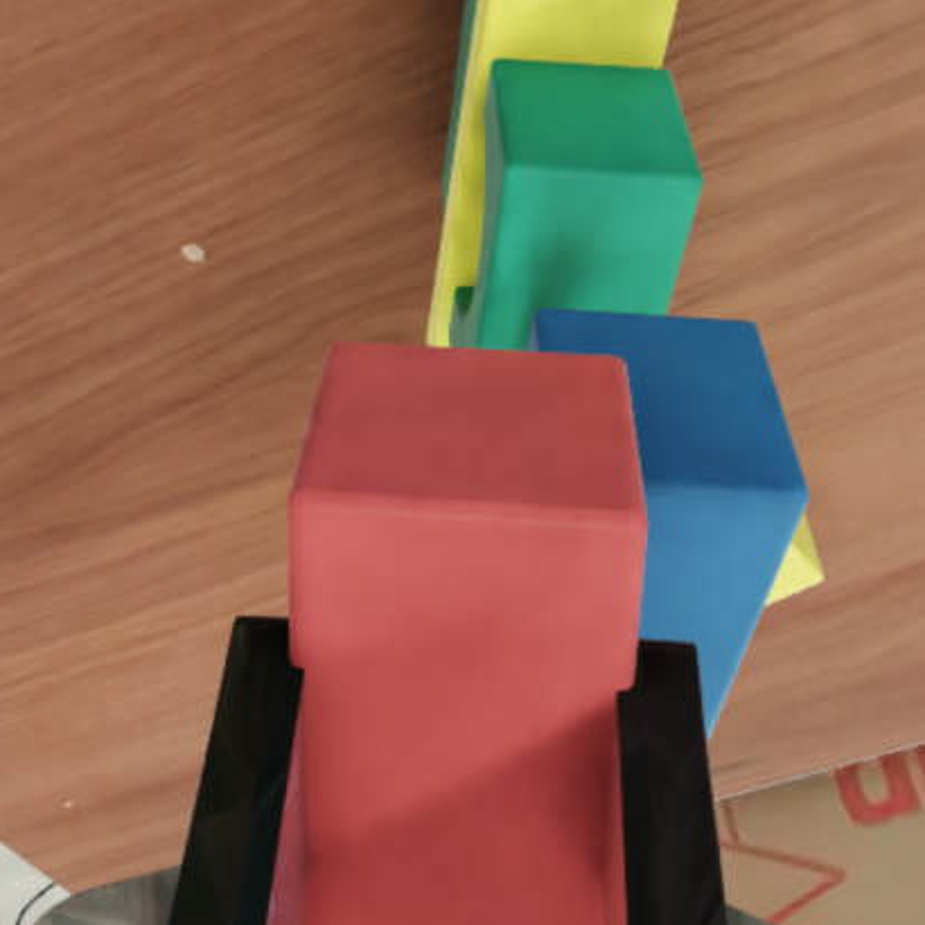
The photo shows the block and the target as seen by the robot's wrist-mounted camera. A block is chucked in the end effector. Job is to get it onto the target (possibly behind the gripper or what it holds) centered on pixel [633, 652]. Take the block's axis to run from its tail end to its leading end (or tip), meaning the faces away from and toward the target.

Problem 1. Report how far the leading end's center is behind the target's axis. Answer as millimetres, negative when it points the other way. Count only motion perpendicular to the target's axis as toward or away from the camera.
-29.7
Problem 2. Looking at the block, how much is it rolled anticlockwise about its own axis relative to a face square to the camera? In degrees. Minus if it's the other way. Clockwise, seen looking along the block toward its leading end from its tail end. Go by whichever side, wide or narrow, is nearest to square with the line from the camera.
+1
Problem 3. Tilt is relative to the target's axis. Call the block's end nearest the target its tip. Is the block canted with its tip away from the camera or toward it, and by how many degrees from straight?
Tip away from the camera, 18°
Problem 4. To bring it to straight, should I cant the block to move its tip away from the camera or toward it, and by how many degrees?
Tip toward the camera, 18°
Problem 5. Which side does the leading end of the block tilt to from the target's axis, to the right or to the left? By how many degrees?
4 degrees right
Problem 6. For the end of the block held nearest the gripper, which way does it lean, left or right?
left
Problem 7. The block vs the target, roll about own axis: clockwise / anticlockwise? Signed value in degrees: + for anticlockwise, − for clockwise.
+6
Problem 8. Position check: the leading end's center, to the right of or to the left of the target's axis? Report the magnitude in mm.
18.0 mm left
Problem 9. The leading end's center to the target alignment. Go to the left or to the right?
right
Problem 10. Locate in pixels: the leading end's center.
(466,597)
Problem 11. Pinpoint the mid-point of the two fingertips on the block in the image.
(459,691)
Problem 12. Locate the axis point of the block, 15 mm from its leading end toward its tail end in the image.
(460,691)
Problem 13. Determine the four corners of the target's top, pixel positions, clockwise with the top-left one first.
(559,482), (816,496), (693,788), (483,779)
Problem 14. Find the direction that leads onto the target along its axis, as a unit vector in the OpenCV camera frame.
[0.00, -0.63, 0.78]
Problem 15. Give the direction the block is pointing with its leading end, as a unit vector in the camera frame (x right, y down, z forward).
[0.11, -0.37, 0.92]
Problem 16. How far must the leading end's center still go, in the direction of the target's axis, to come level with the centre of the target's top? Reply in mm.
11.6 mm
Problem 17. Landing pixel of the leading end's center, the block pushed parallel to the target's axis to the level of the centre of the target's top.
(460,512)
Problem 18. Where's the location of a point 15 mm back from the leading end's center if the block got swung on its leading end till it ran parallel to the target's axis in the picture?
(475,724)
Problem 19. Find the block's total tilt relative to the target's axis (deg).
18
